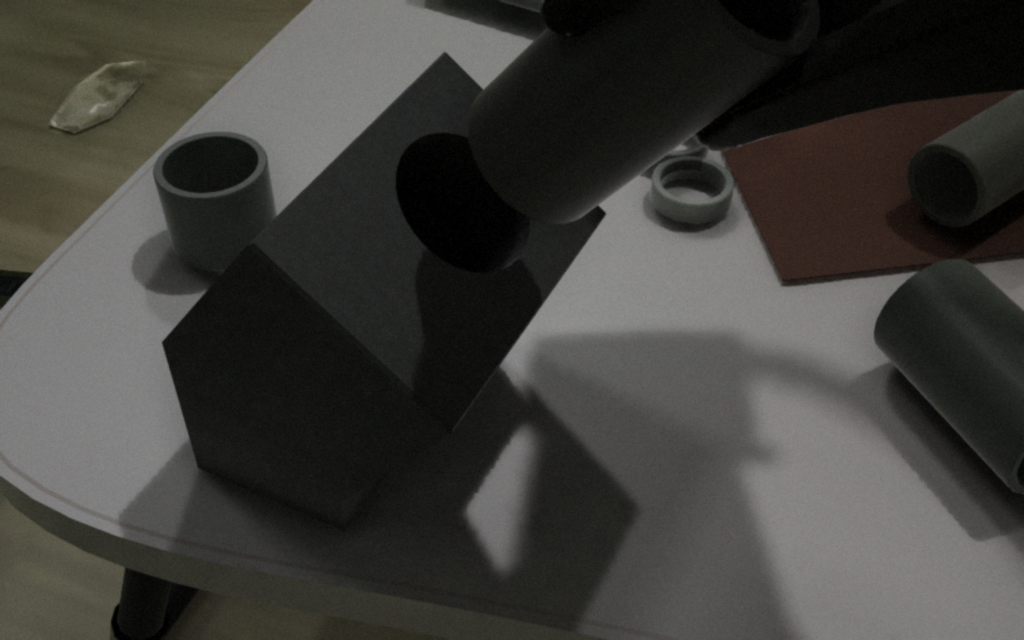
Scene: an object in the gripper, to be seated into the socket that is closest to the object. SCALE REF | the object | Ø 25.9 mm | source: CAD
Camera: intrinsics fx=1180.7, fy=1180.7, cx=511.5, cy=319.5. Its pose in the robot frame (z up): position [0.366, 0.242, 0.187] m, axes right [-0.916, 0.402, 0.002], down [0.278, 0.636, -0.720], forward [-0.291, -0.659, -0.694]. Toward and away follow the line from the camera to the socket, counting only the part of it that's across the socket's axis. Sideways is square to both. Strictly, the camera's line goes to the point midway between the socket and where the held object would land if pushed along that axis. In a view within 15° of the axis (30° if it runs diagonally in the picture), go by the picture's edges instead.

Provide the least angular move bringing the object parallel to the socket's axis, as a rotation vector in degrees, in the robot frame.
[0, 0, 0]
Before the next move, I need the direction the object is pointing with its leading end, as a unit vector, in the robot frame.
[0.39, -0.48, -0.79]
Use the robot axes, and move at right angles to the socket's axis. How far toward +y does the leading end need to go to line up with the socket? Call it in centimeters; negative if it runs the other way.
-0.2
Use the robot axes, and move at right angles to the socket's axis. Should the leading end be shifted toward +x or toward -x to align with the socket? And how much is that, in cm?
0.1 cm -x
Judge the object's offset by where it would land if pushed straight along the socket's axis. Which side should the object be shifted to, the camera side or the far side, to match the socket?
The far side, 2 mm.
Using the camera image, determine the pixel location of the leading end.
(534, 153)
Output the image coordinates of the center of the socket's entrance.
(465, 201)
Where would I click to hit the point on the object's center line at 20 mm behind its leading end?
(609, 89)
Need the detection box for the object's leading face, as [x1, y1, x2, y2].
[466, 83, 597, 224]
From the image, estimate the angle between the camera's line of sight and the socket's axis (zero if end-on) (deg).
43.3
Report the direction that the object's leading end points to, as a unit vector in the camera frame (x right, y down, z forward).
[-0.55, 0.37, 0.75]
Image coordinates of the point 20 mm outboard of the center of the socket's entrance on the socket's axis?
(527, 146)
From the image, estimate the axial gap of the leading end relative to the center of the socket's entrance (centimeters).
2.2
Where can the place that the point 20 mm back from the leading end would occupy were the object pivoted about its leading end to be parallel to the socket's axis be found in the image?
(608, 88)
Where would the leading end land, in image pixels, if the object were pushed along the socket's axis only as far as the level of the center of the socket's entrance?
(464, 213)
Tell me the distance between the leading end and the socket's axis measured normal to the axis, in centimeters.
0.3
